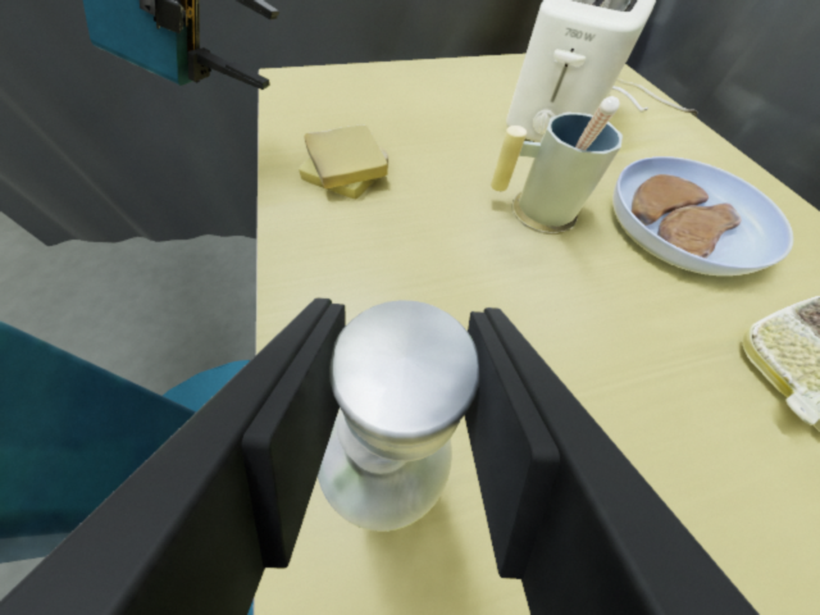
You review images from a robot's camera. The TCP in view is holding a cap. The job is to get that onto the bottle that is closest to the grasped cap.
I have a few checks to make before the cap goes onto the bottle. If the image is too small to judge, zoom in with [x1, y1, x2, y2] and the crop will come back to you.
[260, 270, 510, 520]
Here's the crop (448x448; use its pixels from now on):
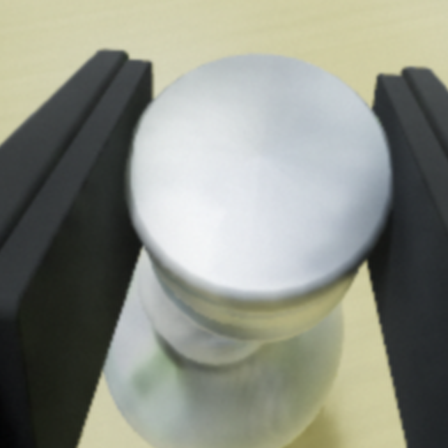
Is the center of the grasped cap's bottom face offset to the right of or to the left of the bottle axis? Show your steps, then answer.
Leading end at [256, 229], bottle at [213, 269]
Gap along the axis ≈ 27.5 mm
Pushed straight on, it lands at [252, 273]
Its miss has a component of 39.1 px right
Scale that way ≈ 5.61 px/mm
Offset = 39.1 / 5.61 = 7.0 mm
Final answer: right
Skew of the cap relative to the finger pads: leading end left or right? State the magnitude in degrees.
0°
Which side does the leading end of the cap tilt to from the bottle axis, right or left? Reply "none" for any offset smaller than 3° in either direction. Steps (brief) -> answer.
Leading end at [256, 229]
20 mm back along its center line: [260, 166]
If it were straight, that would be at [259, 176]
The difference has a component of 0.5 px right
At about 9.25 px/mm, that's 0.5 / 9.25 = 0.1 mm
Its rear end leans asin(0.1 / 20) = 0° that way
Final answer: none
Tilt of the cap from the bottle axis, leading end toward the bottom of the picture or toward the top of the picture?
down
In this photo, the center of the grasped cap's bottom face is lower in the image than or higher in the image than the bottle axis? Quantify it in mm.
lower, 0.6 mm
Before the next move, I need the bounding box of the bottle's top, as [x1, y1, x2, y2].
[137, 196, 288, 353]
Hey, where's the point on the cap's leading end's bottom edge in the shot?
[254, 345]
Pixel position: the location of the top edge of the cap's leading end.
[257, 135]
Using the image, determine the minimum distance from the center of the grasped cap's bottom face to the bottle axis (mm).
7.0 mm
